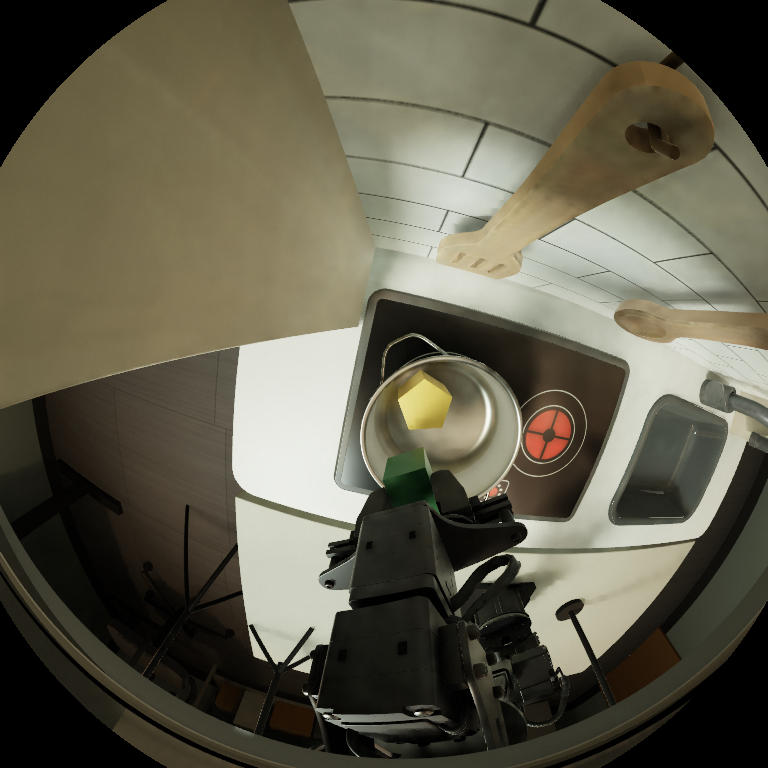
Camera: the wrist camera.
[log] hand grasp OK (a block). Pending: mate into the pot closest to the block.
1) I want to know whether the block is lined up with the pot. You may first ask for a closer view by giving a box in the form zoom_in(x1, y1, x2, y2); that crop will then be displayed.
zoom_in(240, 310, 620, 690)
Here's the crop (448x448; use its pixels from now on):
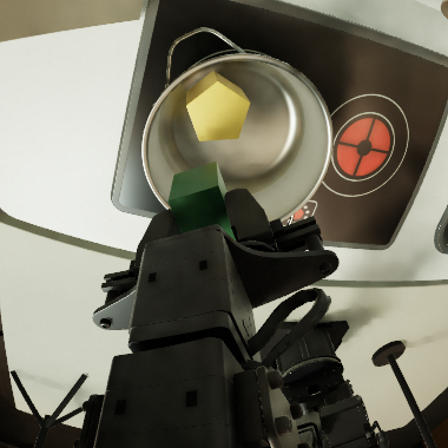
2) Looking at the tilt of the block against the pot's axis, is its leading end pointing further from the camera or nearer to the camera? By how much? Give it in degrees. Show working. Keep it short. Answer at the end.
If it were straight, the block would be seen about 29° from end-on
It's seen about 25° from end-on
Its back end leans 29 - 25 = 4° nearer to the camera, so its leading end points further from the camera
So: further, 4°
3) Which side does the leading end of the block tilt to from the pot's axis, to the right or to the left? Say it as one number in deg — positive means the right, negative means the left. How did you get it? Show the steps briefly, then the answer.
Leading end at [205, 196]
30 mm back along its center line: [205, 220]
If it were straight, that would be at [207, 224]
The difference has a component of 1.2 px to the left
At about 1.94 px/mm, that's 1.2 / 1.94 = 0.6 mm
Its back end leans asin(0.6 / 30) = 1° that way, so its leading end points to the right
So: 1
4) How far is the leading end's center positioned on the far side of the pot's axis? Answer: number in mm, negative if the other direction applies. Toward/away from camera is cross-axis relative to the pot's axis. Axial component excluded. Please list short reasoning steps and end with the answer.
Leading end at [205, 196], pot at [240, 153]
Gap along the axis ≈ 13.3 mm
Pushed straight in, it lands at [204, 186]
Its miss has a component of 25.1 px further from the camera
Scale that way ≈ 1.45 px/mm
Offset = 25.1 / 1.45 = 17.3 mm
So: 17.3
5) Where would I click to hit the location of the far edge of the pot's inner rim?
[253, 229]
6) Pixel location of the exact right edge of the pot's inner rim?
[329, 132]
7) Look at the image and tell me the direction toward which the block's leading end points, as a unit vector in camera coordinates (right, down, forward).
[0.09, -0.13, 0.99]
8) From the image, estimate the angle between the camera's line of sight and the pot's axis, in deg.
24°
